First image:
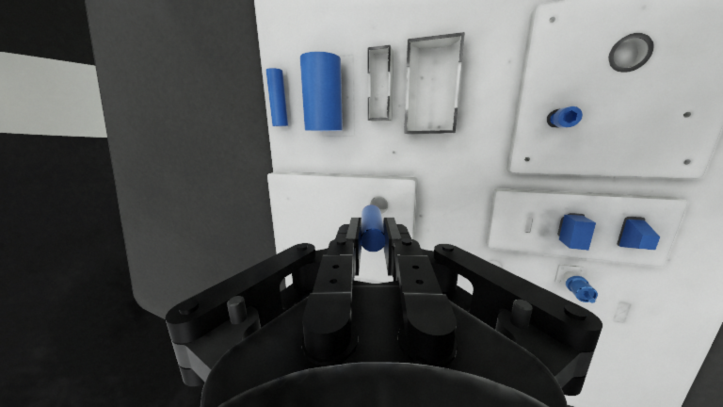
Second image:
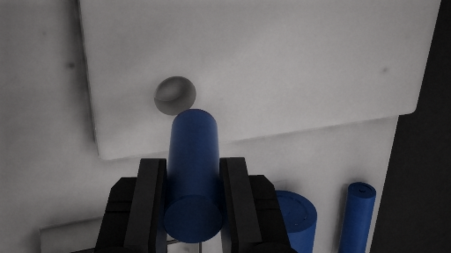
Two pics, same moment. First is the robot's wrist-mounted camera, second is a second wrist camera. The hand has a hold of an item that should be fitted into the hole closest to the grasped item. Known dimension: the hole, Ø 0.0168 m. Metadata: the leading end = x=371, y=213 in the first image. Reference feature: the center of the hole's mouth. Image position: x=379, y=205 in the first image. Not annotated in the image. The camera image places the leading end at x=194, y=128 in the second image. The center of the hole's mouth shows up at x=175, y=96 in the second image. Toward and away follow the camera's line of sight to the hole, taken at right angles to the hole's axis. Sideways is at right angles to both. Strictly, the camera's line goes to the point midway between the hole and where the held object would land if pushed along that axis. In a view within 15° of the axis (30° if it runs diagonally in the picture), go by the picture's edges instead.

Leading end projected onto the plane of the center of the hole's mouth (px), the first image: x=378, y=204
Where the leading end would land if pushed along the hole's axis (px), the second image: x=176, y=96
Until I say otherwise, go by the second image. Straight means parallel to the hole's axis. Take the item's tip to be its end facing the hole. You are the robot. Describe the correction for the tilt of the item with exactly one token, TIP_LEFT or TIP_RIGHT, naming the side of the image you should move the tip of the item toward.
TIP_LEFT
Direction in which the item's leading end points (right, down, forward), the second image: [-0.06, -0.47, 0.88]
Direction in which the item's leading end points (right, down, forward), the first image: [0.03, -0.29, 0.96]
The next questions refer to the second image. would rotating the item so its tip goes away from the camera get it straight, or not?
no
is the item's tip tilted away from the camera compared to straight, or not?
yes
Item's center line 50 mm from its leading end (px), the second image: x=195, y=219
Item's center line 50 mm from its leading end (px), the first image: x=372, y=240
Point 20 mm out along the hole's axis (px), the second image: x=188, y=119
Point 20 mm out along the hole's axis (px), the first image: x=373, y=211
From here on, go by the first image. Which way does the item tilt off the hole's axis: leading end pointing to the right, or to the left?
Left
